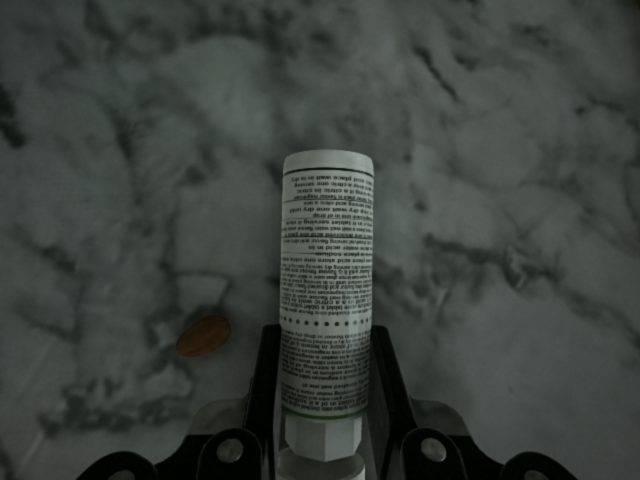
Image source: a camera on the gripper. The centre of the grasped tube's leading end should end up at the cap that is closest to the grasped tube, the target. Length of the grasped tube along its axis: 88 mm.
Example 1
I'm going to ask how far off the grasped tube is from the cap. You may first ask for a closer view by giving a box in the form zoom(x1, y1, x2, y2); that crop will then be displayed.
zoom(140, 140, 480, 480)
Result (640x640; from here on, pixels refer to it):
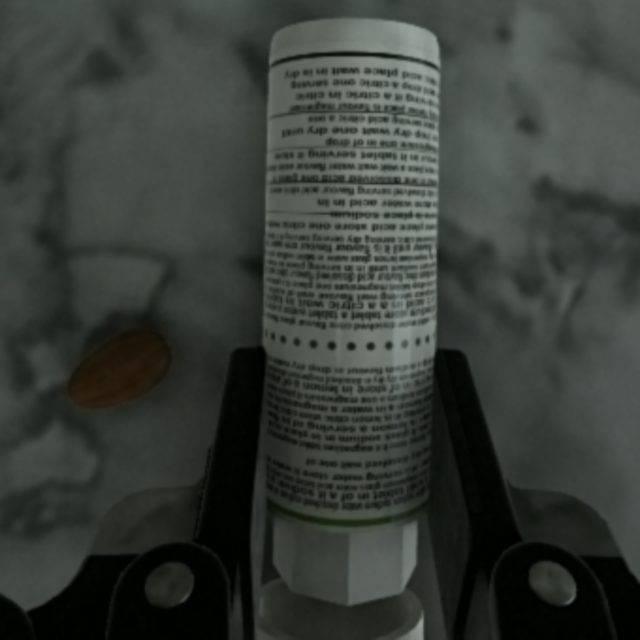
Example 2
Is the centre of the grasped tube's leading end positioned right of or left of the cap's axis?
right
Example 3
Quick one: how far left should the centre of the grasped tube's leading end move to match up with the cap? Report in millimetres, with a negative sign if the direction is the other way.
1.5
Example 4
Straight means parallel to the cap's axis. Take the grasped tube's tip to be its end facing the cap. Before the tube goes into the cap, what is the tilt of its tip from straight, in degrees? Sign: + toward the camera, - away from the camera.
-7°
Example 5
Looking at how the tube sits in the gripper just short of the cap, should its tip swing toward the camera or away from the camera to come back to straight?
Its tip should swing 7° toward the camera.
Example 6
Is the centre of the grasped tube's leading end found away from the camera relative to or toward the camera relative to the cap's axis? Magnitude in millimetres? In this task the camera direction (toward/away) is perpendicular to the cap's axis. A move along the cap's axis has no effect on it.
away, 0.3 mm
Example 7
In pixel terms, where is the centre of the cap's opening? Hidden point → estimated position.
(335, 604)
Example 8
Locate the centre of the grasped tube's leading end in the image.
(344, 564)
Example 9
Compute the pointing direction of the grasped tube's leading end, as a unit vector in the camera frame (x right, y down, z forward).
[-0.02, 1.00, -0.03]
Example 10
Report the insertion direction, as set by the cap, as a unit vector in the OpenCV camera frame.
[-0.02, 0.99, -0.16]
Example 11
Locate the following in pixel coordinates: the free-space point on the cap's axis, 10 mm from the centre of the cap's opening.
(336, 539)
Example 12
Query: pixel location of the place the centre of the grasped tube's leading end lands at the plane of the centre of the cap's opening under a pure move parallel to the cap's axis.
(344, 603)
